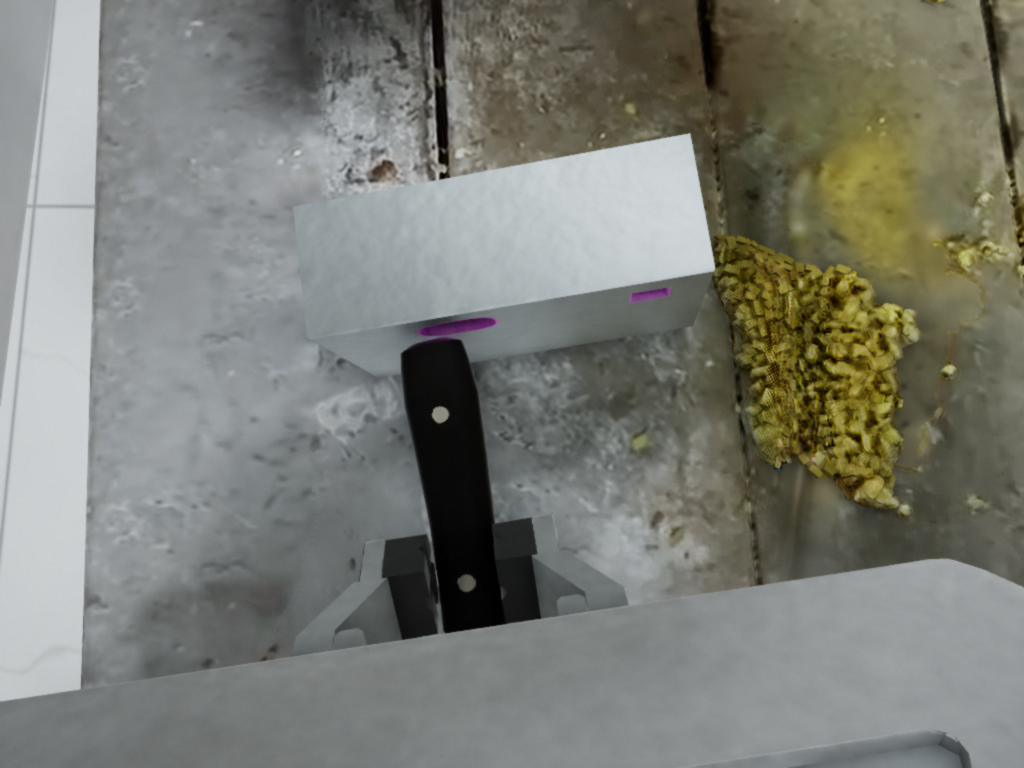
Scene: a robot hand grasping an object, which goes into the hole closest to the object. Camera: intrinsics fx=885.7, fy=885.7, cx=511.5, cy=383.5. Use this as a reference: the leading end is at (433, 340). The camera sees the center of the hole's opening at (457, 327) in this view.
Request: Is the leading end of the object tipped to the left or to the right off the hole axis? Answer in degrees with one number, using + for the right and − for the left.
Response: 0

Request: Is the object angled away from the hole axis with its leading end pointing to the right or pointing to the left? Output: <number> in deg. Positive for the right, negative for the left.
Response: 0
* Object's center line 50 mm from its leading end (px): (461, 541)
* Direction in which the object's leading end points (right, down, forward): [-0.15, -0.98, 0.14]
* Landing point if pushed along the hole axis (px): (432, 330)
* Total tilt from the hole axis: 1 deg
